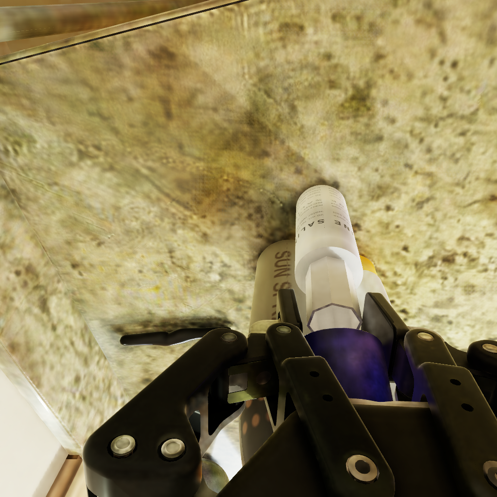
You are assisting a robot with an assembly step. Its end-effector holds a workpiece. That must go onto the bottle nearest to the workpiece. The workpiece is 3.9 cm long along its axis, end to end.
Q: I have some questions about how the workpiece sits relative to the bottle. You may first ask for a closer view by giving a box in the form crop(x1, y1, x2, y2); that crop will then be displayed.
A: crop(260, 300, 400, 440)
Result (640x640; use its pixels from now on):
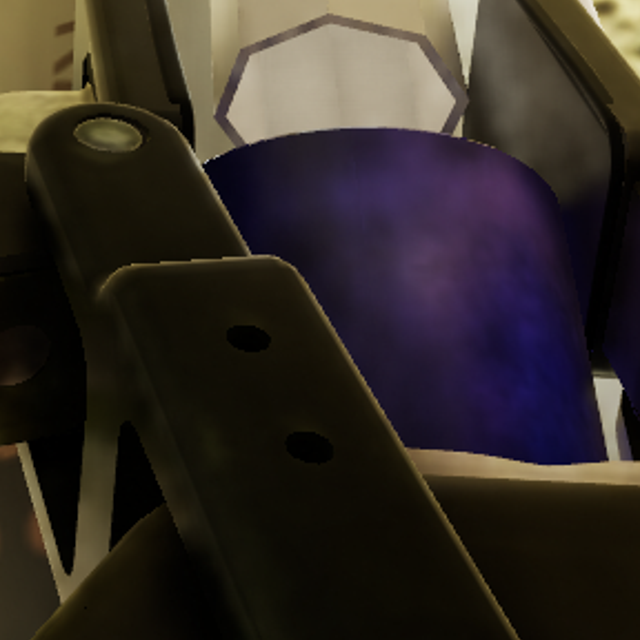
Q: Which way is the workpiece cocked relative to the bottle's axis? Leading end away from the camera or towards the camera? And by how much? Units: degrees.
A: towards, 15.5°
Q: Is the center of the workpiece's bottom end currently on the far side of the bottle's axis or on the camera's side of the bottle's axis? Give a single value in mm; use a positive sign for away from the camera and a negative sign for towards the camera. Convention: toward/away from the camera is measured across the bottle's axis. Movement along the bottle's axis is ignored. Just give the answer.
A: 0
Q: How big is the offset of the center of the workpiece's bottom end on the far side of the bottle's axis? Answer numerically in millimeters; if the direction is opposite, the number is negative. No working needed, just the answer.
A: 0
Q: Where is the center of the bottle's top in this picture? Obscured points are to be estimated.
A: x=338, y=109
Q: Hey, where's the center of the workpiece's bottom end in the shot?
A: x=350, y=226
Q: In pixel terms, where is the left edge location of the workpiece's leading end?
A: x=151, y=237
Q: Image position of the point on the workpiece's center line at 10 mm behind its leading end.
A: x=363, y=335
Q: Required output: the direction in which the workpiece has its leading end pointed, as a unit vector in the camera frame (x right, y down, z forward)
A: [0.06, -0.73, 0.68]
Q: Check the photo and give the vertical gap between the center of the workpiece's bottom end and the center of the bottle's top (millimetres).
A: 14 mm
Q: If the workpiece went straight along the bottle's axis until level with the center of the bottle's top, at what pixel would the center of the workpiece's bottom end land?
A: x=337, y=112
